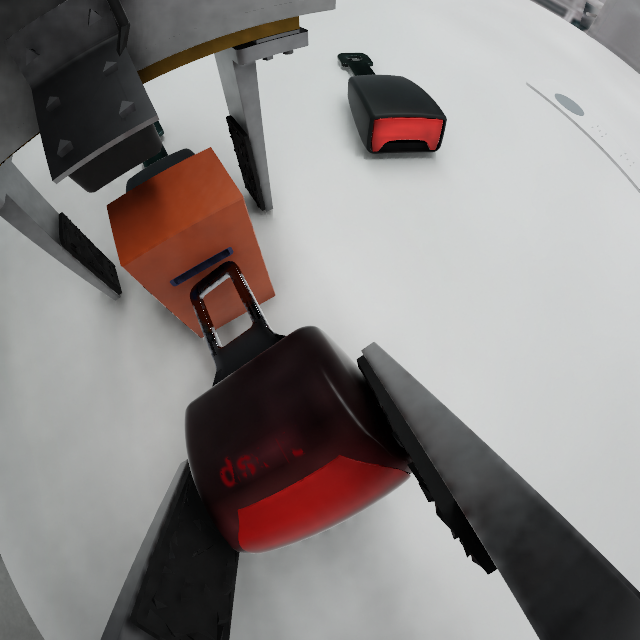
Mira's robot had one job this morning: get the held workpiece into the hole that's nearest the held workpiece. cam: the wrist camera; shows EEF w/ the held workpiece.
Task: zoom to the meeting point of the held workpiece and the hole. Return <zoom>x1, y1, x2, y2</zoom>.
<zoom>100, 190, 380, 470</zoom>
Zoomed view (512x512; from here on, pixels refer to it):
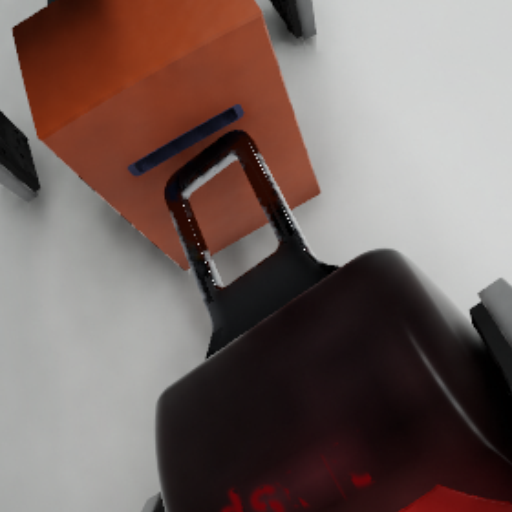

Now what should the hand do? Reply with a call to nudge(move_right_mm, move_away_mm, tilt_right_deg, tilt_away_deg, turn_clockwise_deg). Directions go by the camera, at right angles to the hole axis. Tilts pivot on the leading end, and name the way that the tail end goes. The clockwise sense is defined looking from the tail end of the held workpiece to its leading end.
nudge(-1.6, -4.5, 2, 9, 13)

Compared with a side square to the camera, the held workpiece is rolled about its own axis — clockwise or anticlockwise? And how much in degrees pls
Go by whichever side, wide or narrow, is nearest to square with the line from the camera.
Anticlockwise, 19°
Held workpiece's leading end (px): (202, 155)
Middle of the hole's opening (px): (186, 140)
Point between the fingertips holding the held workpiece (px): (354, 464)
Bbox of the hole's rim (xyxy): [132, 106, 238, 174]
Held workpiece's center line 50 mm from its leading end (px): (309, 383)
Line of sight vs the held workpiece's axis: 47°
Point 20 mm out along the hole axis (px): (228, 226)
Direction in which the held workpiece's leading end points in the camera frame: [-0.48, -0.75, 0.45]
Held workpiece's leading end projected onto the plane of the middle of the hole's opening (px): (199, 149)
